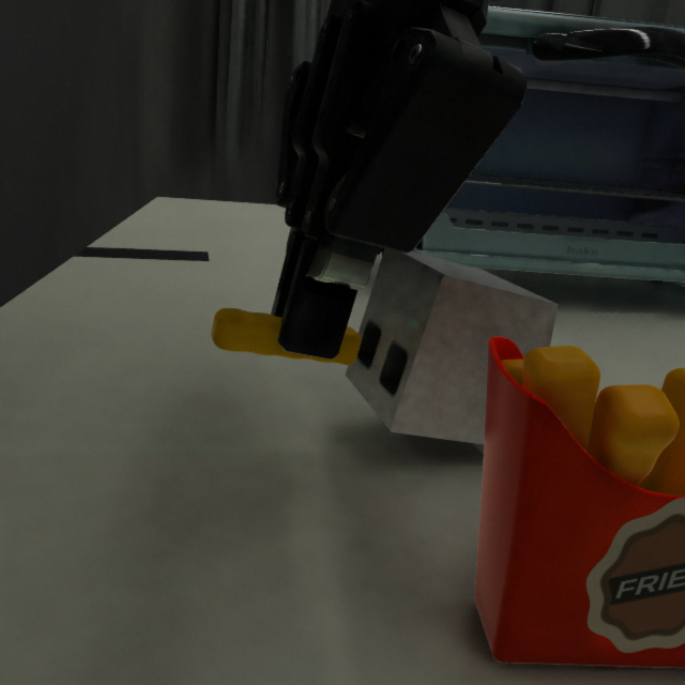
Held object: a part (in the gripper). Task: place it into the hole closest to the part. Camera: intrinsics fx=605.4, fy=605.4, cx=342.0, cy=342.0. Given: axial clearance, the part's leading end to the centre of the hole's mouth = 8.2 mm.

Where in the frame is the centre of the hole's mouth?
x=368, y=344

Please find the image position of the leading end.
x=356, y=346

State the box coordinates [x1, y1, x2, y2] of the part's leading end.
[347, 327, 365, 366]

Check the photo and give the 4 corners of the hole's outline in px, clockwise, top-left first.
x=368, y=319, x=382, y=331, x=369, y=370, x=356, y=356

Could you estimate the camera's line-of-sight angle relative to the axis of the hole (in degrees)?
65

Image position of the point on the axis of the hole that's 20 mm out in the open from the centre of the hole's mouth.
x=320, y=334

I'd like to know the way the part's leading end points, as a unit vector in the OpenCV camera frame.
[0.91, 0.13, 0.39]

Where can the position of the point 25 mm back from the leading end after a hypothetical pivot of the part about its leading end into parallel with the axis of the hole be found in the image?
x=291, y=334

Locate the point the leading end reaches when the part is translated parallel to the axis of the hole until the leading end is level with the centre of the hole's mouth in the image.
x=375, y=350

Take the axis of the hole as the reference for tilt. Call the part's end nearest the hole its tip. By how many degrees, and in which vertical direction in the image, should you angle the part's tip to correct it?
3° down

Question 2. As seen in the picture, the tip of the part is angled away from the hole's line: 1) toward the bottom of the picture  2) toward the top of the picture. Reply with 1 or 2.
2

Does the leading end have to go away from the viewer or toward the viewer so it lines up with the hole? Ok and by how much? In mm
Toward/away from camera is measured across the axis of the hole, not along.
7.2 mm away

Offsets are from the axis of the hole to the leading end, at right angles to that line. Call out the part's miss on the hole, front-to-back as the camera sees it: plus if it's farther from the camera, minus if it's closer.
-7.2 mm

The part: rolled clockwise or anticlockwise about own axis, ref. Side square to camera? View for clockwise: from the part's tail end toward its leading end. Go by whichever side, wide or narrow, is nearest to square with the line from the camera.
clockwise

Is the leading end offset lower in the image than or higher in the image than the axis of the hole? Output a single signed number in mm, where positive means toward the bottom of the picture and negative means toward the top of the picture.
1.9

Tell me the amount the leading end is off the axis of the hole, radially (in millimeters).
7.4

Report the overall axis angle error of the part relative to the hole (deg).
3
